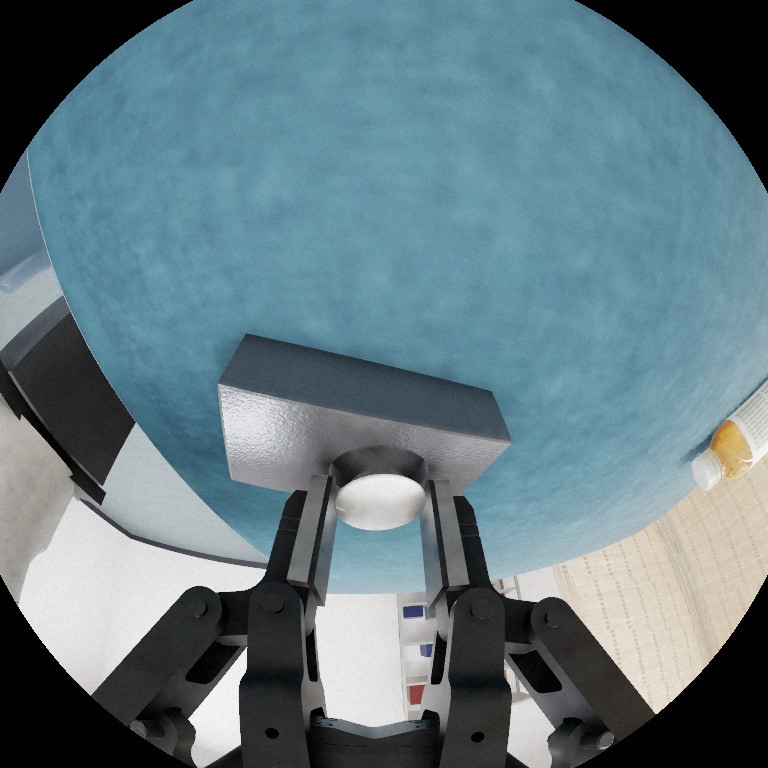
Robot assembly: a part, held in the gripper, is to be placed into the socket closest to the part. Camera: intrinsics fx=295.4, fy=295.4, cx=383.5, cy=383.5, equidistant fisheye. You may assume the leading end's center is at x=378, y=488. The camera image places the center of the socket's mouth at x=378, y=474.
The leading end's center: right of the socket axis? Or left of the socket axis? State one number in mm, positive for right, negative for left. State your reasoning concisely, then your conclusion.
Leading end at x=378, y=488, socket at x=378, y=474
Gap along the axis ≈ 4.8 mm
Pushed straight in, it lands at x=378, y=475
Its miss has a component of 0.2 px left
Scale that way ≈ 2.99 px/mm
Offset = 0.2 / 2.99 = 0.1 mm
Final answer: -0.1
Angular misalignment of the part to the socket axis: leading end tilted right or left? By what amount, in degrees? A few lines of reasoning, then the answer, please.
Leading end at x=378, y=488
10 mm back along its center line: x=381, y=512
If it were straight, that would be at x=379, y=515
The difference has a component of 1.7 px right
At about 3.28 px/mm, that's 1.7 / 3.28 = 0.5 mm
Its tail end leans asin(0.5 / 10) = 3° that way, so its leading end points left
Final answer: 3° left
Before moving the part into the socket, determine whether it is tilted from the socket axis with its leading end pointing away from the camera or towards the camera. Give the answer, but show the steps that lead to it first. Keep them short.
If it were straight, the part would be seen about 61° from end-on
It's seen about 51° from end-on
Its tail end leans 61 - 51 = 10° towards the camera, so its leading end points away from the camera
Final answer: Away
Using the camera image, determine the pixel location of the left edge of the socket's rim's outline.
x=329, y=475
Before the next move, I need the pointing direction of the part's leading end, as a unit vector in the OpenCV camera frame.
[-0.09, -0.51, 0.86]
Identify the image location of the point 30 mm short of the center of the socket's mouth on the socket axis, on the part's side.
x=381, y=561
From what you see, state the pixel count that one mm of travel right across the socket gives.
3.0
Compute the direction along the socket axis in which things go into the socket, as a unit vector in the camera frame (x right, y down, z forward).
[-0.04, -0.66, 0.75]
